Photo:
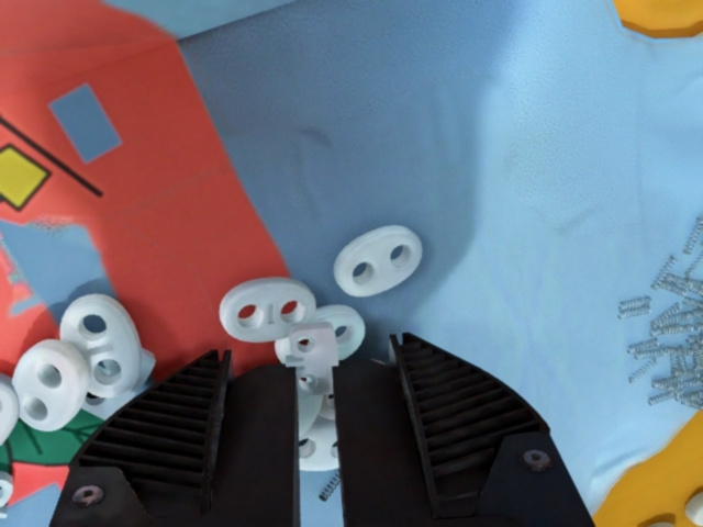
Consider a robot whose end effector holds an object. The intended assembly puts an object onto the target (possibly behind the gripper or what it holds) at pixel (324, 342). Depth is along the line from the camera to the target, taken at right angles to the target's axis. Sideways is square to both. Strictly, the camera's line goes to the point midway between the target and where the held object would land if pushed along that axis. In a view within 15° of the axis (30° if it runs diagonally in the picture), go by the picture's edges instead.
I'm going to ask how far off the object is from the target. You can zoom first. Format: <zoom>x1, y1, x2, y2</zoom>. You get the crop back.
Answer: <zoom>170, 230, 400, 460</zoom>
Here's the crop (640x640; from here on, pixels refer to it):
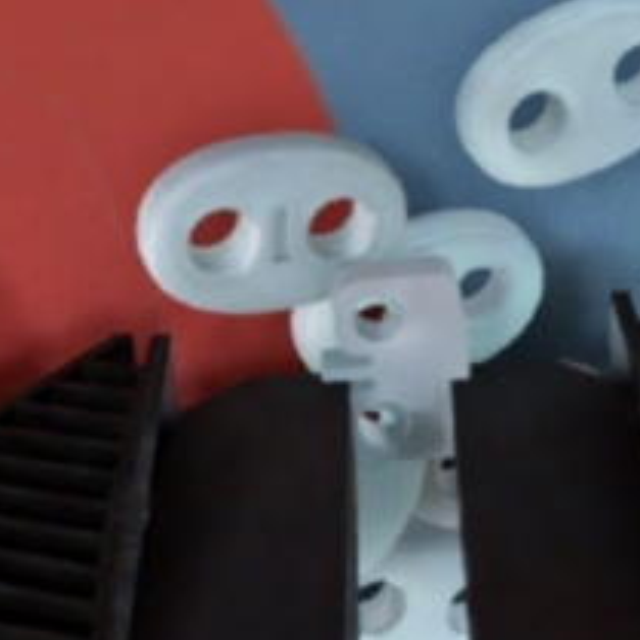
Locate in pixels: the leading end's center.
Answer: (394,350)
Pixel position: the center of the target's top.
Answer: (429,314)
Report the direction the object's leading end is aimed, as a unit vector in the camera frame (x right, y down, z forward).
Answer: [-0.07, -0.42, 0.91]
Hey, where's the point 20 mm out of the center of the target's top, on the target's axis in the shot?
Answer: (517,428)
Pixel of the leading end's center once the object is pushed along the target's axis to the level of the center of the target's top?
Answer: (376,326)
